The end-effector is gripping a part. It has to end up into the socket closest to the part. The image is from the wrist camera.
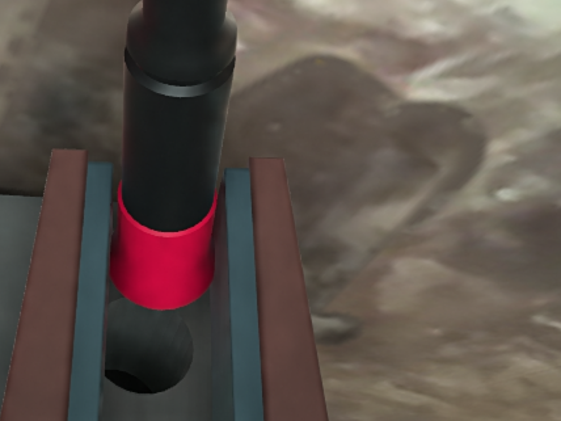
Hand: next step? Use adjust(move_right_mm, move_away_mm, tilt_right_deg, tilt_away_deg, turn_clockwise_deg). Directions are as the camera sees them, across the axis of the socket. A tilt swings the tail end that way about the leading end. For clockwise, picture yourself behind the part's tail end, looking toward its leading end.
adjust(1.5, 0.5, 8, 8, 0)
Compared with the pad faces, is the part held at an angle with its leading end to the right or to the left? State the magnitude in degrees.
1 deg right
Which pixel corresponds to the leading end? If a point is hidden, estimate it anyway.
(161, 262)
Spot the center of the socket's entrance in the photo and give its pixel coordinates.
(142, 342)
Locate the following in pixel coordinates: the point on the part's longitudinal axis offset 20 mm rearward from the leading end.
(169, 171)
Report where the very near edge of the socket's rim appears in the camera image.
(124, 389)
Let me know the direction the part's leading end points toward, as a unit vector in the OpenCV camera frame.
[-0.06, 0.71, 0.70]
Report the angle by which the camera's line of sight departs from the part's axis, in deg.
31
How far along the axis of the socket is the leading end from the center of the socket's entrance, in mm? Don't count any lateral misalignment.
19.5 mm
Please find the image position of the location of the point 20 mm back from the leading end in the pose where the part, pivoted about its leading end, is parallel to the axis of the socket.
(200, 161)
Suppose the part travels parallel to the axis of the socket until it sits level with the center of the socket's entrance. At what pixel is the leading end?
(131, 341)
